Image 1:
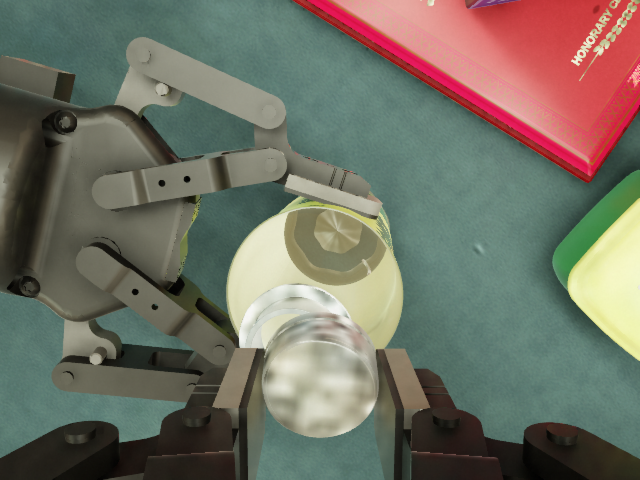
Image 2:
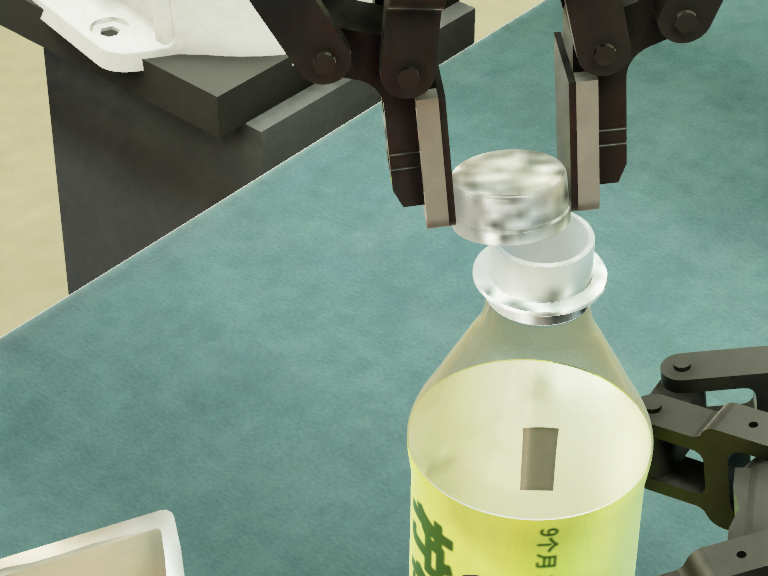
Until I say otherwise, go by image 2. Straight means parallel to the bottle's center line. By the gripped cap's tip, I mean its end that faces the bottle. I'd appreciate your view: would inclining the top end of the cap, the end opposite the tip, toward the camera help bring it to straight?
Yes
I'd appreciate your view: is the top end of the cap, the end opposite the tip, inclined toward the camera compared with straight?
No
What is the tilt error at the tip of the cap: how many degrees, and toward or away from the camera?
9° toward the camera
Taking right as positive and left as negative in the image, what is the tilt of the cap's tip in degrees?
5°
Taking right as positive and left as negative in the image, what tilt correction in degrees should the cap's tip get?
-5°
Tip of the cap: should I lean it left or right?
Left.
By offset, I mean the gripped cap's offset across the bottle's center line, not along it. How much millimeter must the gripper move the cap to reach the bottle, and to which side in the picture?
7.4 mm to the right
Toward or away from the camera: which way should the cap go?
Away from the camera
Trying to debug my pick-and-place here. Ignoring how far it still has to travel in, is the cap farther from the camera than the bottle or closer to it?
Closer
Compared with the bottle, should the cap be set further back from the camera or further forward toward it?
Further back
